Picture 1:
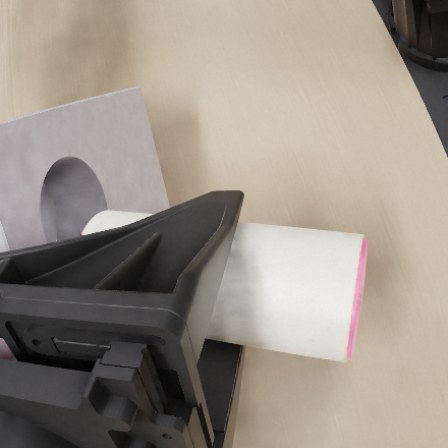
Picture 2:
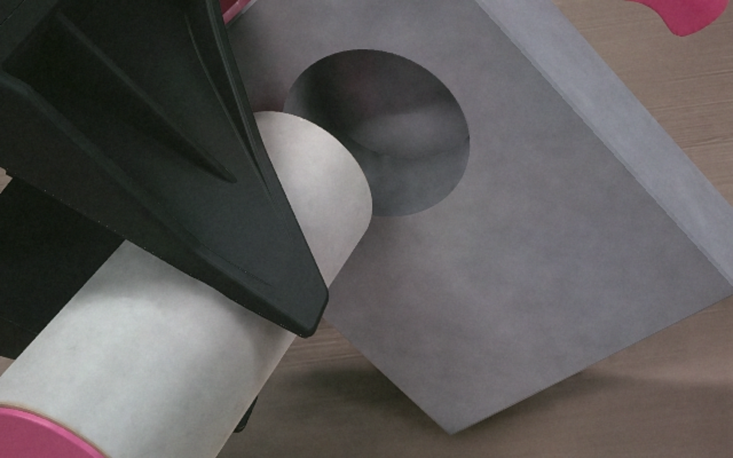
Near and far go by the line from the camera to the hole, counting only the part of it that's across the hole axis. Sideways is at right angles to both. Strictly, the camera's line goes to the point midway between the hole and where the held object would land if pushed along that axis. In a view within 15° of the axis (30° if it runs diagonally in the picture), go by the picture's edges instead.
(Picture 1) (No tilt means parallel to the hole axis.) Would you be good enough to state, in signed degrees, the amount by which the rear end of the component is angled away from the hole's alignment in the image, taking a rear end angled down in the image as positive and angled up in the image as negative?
+10°
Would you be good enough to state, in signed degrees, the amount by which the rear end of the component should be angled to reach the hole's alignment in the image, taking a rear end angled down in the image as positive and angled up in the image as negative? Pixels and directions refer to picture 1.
-10°
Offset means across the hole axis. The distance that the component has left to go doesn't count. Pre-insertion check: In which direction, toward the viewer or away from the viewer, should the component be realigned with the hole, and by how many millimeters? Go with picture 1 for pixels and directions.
Toward the viewer, 1 mm
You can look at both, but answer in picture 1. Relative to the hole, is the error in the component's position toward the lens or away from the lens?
Away from the lens
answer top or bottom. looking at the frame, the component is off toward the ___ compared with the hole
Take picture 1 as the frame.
bottom
